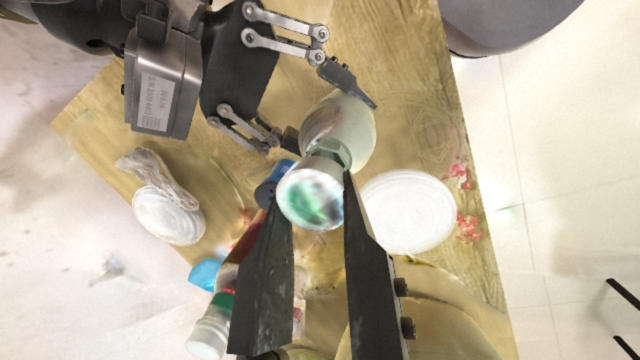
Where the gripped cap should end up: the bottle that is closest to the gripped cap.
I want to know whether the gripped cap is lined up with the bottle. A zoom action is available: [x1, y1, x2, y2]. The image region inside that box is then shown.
[250, 120, 380, 250]
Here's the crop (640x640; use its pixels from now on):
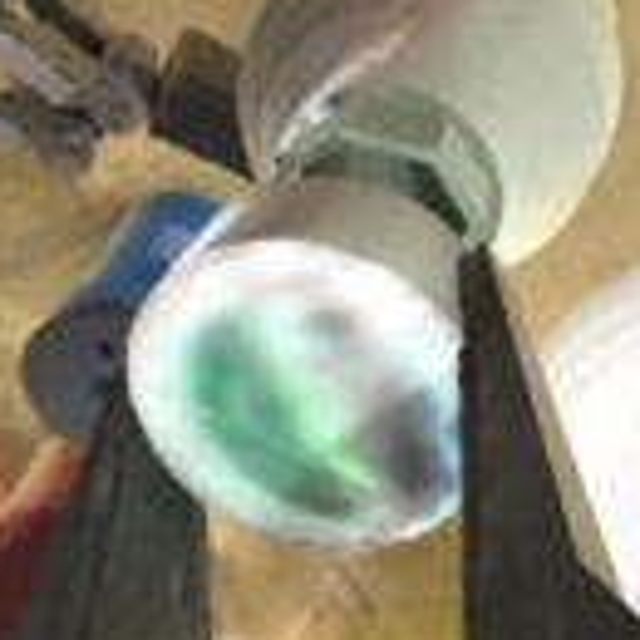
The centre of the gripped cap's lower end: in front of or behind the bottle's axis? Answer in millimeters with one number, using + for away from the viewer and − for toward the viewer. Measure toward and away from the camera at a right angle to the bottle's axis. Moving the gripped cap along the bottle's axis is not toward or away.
-0.4
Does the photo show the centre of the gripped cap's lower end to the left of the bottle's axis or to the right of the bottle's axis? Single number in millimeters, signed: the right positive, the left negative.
+0.1
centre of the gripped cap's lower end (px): (339, 325)
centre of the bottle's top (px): (368, 239)
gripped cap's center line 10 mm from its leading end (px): (314, 386)
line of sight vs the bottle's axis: 27°
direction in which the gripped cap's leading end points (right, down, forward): [0.21, -0.48, 0.85]
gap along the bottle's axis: 19.4 mm
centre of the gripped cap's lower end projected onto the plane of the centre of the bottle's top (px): (370, 236)
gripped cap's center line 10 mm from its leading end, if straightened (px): (318, 385)
